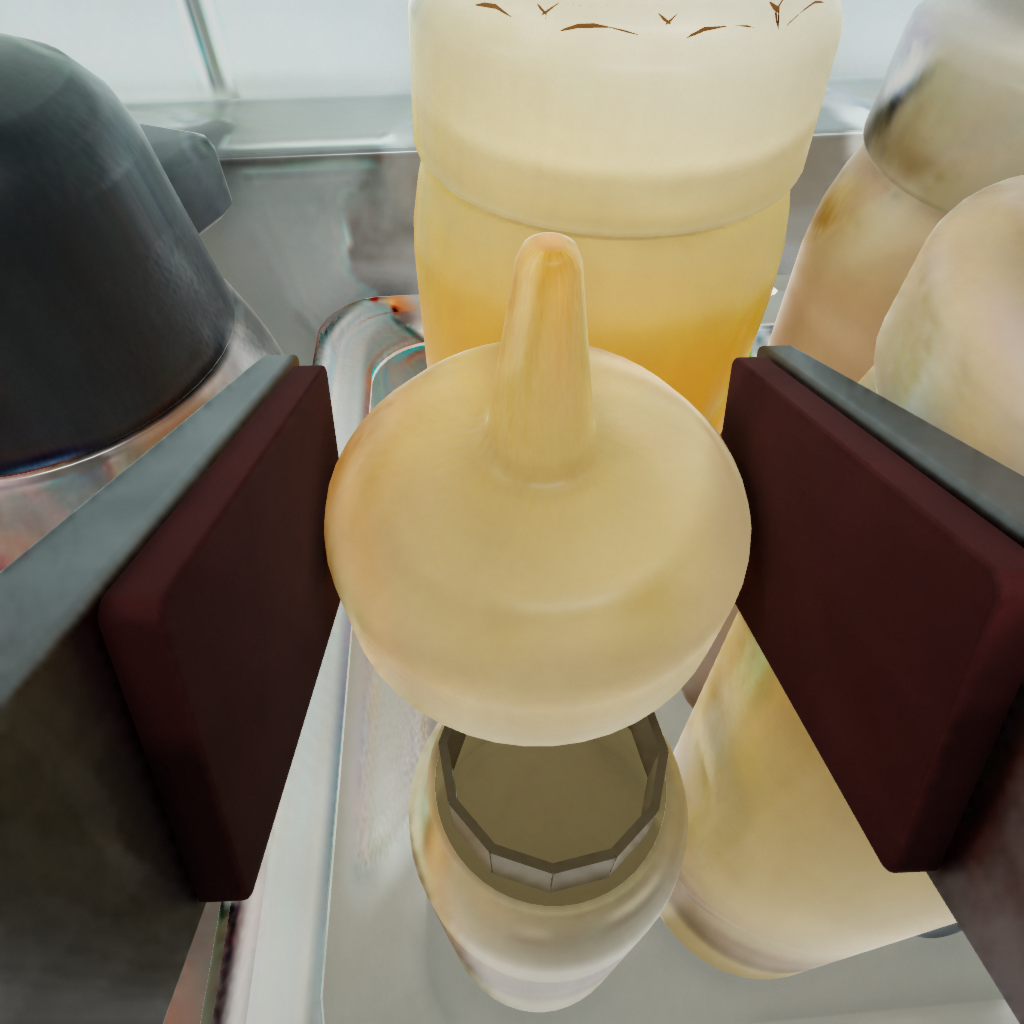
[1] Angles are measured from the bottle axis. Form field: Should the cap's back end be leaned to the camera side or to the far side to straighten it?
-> The back end should be leaned 5° to the far side.
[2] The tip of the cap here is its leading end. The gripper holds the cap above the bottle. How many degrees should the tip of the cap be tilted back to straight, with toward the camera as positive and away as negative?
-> +5°
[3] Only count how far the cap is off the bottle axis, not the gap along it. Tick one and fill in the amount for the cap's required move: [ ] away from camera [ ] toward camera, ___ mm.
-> Toward camera, 5 mm
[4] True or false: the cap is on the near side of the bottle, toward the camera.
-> False
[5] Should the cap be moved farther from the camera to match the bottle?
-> No
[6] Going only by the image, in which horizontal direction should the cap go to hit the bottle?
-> Rightward
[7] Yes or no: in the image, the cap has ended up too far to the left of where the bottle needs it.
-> Yes
